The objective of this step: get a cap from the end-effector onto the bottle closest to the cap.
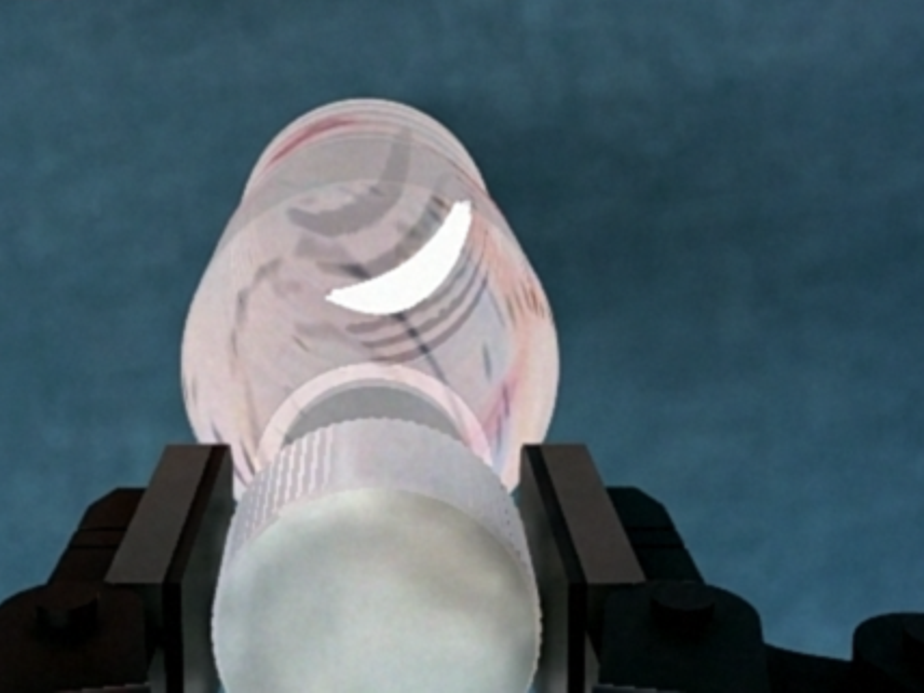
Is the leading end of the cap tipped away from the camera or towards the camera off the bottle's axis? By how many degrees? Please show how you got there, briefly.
If it were straight, the cap would be seen about 24° from end-on
It's seen about 25° from end-on
Its tail end leans 25 - 24 = 1° away from the camera, so its leading end points towards the camera
Answer: towards, 1°
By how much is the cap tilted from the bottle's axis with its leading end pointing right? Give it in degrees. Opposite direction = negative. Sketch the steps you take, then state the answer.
Leading end at (376, 559)
10 mm back along its center line: (376, 603)
If it were straight, that would be at (378, 601)
The difference has a component of 1.3 px left
At about 9.81 px/mm, that's 1.3 / 9.81 = 0.1 mm
Its tail end leans asin(0.1 / 10) = 1° that way, so its leading end points right
Answer: 1
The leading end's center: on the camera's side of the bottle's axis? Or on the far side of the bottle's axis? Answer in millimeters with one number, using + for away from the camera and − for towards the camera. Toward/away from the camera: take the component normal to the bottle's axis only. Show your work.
Leading end at (376, 559), bottle at (373, 480)
Gap along the axis ≈ 34.0 mm
Pushed straight on, it lands at (373, 450)
Its miss has a component of 29.9 px towards the camera
Scale that way ≈ 7.18 px/mm
Offset = 29.9 / 7.18 = 4.2 mm
Answer: -4.2
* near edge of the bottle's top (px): (369, 363)
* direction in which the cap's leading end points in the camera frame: [0.00, -0.17, 0.99]
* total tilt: 1°
